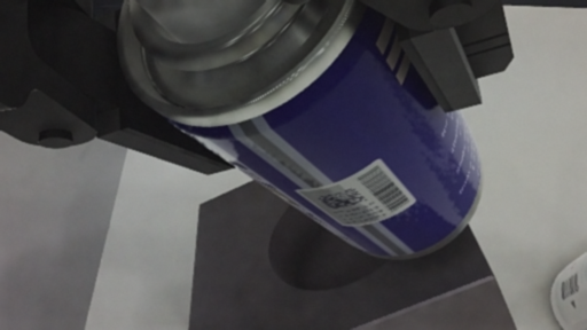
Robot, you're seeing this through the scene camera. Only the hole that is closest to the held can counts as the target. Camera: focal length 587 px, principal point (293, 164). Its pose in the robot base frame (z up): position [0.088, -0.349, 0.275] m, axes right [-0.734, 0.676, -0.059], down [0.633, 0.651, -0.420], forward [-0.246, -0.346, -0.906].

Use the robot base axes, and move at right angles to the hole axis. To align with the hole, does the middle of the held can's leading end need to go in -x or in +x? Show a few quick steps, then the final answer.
Move right ≈ -21.9 mm, along [-0.92, 0.31, 0.22]
Move away from the camera ≈ 11.7 mm, along [-0.38, -0.75, -0.54]
x: -21.9 × -0.92 + 11.7 × -0.38 = 15.7 mm
So: +x
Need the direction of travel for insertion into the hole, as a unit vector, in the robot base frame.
[0.00, 0.58, -0.81]
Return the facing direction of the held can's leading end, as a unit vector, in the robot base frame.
[-0.30, 0.24, -0.92]
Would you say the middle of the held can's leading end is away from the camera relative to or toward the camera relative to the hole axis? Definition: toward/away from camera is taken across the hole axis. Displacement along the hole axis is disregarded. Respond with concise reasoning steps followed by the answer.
Leading end at (401, 181), hole at (339, 224)
Gap along the axis ≈ 13.0 mm
Pushed straight in, it lands at (416, 213)
Its miss has a component of 25.9 px toward the camera
Scale that way ≈ 2.21 px/mm
Offset = 25.9 / 2.21 = 11.7 mm
So: Toward
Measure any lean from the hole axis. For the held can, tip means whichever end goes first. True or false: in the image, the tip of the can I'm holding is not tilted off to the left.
True
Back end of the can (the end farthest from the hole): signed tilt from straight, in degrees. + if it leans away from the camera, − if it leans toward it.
-26°
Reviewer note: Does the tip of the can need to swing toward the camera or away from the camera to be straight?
The tip needs to swing 26° toward the camera.
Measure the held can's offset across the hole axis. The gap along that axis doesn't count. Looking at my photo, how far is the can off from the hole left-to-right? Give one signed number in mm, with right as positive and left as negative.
+21.9 mm
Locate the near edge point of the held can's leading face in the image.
(446, 245)
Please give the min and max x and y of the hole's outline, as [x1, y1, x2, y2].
[268, 169, 416, 290]
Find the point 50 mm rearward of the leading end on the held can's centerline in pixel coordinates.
(332, 101)
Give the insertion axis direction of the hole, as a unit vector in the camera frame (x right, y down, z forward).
[0.44, 0.72, 0.54]
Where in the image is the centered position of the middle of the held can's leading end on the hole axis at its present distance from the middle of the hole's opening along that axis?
(322, 195)
